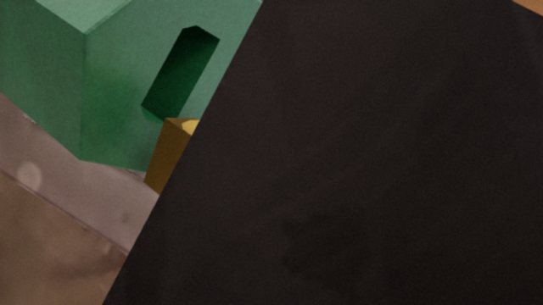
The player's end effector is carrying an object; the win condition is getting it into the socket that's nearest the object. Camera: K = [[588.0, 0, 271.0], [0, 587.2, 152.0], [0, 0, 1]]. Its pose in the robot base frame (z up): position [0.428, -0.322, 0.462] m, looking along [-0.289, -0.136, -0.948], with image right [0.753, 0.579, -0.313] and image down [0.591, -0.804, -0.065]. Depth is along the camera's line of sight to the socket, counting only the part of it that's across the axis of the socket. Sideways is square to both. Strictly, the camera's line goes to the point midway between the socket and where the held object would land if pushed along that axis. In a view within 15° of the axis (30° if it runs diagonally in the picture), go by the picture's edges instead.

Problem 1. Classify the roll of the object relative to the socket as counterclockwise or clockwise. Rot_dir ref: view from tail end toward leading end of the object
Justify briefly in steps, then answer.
Across its leading end, its midline runs from (158, 180) to (180, 117)
Matched to the socket, that would run from (152, 180) to (186, 118)
So it's rolled about 14° counterclockwise
=> counterclockwise

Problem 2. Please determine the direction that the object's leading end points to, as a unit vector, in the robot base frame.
[-0.97, -0.10, -0.23]

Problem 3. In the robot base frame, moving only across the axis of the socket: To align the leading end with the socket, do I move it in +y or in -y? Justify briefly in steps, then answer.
Move down in the image ≈ -20.6 mm, along [0.06, -0.98, 0.16]
Move away from the camera ≈ -2.3 mm, along [0.21, -0.15, -0.97]
y: -20.6 × -0.98 + -2.3 × -0.15 = 20.5 mm
=> +y

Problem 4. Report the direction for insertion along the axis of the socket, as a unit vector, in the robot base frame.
[-0.98, -0.09, -0.20]

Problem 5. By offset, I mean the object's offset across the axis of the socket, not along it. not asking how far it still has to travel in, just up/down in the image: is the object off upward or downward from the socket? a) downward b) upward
a

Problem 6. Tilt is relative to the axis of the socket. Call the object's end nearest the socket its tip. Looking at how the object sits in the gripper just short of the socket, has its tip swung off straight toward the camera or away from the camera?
Its tip has swung 2° away from the camera.
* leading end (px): (169, 149)
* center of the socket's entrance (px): (179, 76)
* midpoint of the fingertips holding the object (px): (372, 301)
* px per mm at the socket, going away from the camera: 2.1
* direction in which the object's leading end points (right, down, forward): [-0.72, -0.48, 0.51]
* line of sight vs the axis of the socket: 50 degrees
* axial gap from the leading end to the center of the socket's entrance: 11.8 mm
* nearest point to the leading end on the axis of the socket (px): (204, 92)
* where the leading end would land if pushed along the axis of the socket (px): (145, 131)
